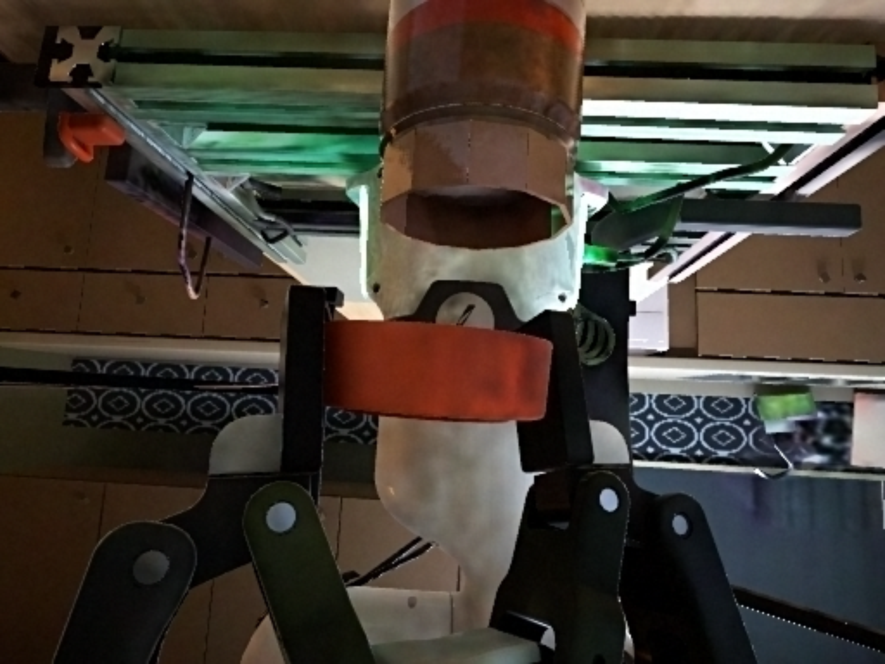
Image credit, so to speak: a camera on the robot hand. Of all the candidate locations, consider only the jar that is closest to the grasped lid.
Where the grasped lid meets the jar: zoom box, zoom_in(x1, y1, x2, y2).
zoom_in(120, 0, 660, 540)
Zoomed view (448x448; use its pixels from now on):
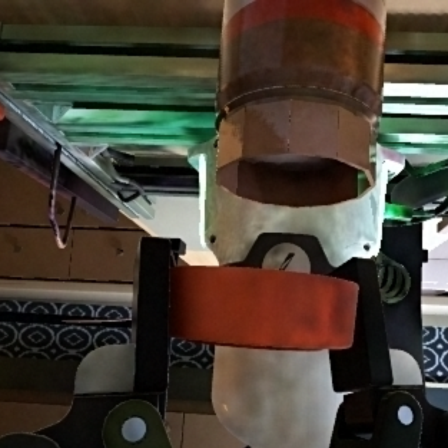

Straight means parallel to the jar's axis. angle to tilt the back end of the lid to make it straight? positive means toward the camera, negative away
+2°

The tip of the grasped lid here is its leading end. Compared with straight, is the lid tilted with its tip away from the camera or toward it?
It's tilted with its tip toward the camera.

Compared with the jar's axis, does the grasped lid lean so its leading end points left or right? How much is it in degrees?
right, 1 degree

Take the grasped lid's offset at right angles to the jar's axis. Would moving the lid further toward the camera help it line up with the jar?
No

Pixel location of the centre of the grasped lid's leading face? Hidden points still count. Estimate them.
(258, 279)

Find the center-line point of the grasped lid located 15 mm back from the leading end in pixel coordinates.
(254, 332)

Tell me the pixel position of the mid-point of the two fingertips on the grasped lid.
(257, 249)

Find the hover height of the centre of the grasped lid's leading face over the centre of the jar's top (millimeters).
31.5 mm

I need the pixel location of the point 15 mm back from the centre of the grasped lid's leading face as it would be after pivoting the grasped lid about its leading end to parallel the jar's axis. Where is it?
(255, 332)

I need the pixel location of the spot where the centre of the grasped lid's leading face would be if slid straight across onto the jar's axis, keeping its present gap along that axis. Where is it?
(288, 284)

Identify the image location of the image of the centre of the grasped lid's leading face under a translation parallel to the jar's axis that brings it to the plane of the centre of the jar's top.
(264, 174)
